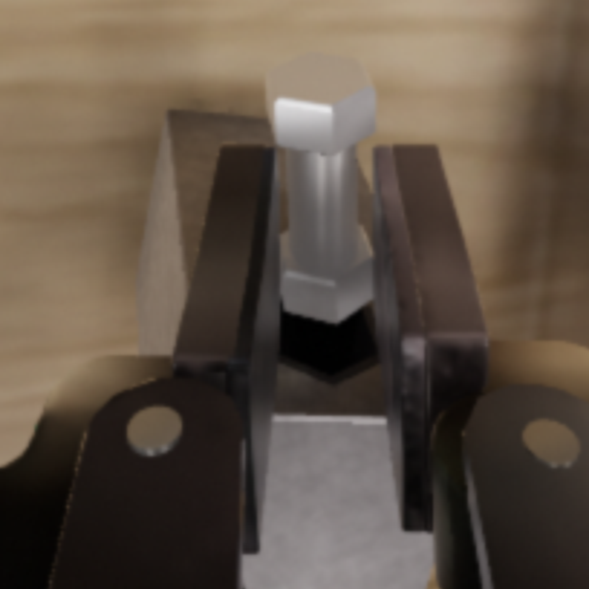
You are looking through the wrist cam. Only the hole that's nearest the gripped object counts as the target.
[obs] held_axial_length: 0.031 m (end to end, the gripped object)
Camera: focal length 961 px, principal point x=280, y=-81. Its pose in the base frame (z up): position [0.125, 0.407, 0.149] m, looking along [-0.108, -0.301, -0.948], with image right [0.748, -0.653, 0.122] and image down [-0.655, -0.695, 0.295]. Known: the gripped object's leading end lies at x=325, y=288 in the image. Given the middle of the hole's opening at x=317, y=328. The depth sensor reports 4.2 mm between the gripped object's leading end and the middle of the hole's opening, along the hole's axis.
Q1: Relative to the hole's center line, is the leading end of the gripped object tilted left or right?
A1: right
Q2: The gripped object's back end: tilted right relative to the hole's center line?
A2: no
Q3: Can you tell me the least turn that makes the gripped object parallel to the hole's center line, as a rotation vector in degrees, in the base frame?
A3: [-2, 3, -14]
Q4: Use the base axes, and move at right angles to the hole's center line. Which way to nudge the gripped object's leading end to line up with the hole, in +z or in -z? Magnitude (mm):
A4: +z, 2.5 mm
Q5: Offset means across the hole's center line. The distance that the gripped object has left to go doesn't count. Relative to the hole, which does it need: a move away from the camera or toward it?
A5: toward
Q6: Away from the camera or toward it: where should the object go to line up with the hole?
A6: Toward it
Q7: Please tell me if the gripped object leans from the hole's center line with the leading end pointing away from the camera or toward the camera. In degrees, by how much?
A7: away, 8°
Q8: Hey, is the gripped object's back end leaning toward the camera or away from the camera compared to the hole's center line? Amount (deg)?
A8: toward, 8°
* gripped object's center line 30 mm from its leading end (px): x=319, y=86
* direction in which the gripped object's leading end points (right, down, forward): [0.04, 0.93, 0.37]
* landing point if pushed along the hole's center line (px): x=318, y=315
